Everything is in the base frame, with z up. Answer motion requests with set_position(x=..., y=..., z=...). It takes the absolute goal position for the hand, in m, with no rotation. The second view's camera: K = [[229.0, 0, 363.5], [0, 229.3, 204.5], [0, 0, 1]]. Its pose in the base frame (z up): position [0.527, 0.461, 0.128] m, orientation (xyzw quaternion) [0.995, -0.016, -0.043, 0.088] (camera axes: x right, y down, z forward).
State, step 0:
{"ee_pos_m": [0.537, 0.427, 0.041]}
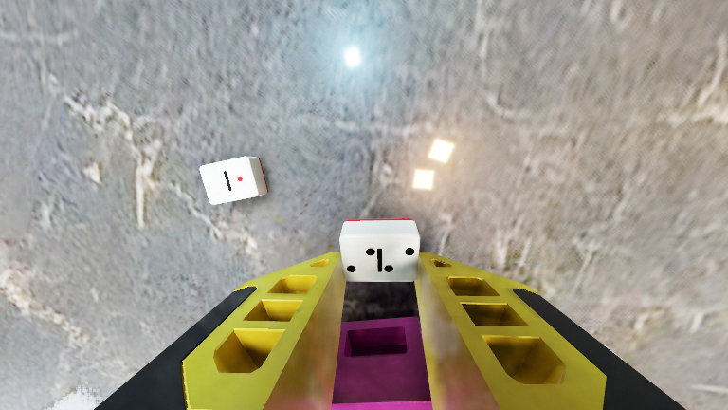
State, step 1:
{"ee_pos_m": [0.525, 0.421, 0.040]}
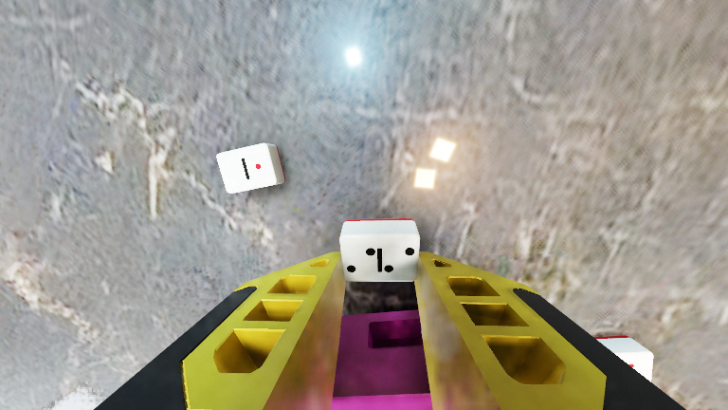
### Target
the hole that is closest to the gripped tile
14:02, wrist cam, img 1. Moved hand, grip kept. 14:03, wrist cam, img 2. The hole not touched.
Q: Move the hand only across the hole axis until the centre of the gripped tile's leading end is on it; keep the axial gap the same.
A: set_position(x=0.529, y=0.421, z=0.040)

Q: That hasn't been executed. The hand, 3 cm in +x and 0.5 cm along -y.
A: set_position(x=0.555, y=0.416, z=0.040)

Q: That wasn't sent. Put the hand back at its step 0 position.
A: set_position(x=0.537, y=0.427, z=0.041)
